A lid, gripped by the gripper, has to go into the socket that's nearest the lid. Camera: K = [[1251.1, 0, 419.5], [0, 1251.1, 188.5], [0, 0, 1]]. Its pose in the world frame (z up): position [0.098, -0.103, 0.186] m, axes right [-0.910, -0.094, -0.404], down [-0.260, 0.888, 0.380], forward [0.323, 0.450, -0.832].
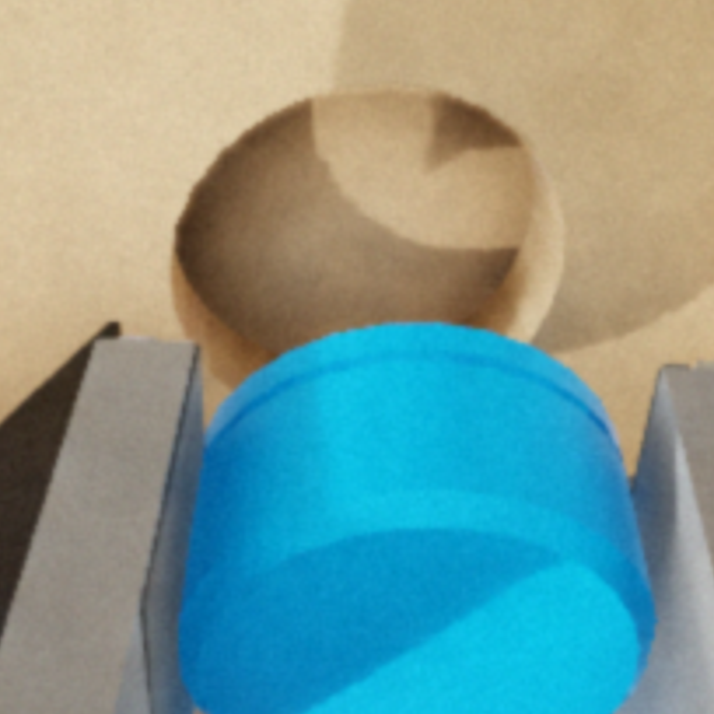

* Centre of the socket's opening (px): (372, 268)
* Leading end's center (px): (409, 478)
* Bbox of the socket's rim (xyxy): [170, 85, 564, 428]
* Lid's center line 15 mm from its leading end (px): (418, 665)
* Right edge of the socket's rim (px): (563, 216)
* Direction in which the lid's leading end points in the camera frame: [-0.05, -0.58, 0.82]
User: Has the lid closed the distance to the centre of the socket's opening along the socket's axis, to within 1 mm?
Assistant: No
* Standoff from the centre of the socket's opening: 14 mm
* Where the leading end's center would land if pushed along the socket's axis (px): (379, 363)
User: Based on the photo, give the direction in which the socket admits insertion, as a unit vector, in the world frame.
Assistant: [0.56, 0.00, -0.83]
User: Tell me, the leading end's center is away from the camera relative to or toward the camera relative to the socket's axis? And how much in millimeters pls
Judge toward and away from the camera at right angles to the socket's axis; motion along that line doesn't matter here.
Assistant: Away, 9 mm
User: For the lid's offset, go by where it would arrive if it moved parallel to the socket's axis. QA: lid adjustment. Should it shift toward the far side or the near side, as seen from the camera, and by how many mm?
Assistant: Near side, 9 mm
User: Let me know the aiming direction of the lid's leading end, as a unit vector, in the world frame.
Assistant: [0.46, -0.14, -0.88]
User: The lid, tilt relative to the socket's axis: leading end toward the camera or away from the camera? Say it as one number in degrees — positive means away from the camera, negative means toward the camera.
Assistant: -6
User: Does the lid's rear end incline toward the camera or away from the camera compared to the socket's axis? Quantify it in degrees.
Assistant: Away, 6°
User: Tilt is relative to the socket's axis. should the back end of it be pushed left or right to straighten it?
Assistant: right
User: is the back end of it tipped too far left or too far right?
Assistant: left
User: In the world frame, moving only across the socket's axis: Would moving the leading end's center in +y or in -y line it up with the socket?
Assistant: -y
